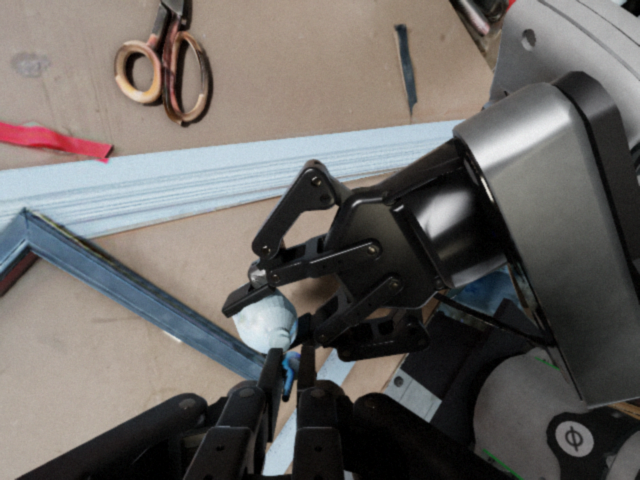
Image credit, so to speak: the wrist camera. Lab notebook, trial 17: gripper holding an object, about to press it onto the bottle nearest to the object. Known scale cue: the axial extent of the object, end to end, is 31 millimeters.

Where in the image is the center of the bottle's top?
(282, 344)

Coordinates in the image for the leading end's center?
(292, 364)

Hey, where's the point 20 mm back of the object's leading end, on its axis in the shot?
(287, 383)

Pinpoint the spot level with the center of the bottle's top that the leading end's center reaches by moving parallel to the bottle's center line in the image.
(281, 349)

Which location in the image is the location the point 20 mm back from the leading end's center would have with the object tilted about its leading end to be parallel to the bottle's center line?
(306, 385)

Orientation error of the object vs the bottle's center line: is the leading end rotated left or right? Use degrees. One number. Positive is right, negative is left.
+23

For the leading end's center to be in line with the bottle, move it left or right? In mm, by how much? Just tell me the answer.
0.4 mm right

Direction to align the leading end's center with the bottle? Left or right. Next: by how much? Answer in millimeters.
0.4 mm right

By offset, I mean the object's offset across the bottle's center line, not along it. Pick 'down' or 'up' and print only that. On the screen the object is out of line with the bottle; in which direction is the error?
down

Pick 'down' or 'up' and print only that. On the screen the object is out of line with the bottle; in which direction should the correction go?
up

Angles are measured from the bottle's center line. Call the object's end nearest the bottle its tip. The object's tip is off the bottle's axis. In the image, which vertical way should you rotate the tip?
Up

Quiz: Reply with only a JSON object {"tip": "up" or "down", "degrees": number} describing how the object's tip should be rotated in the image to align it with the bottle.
{"tip": "up", "degrees": 5}
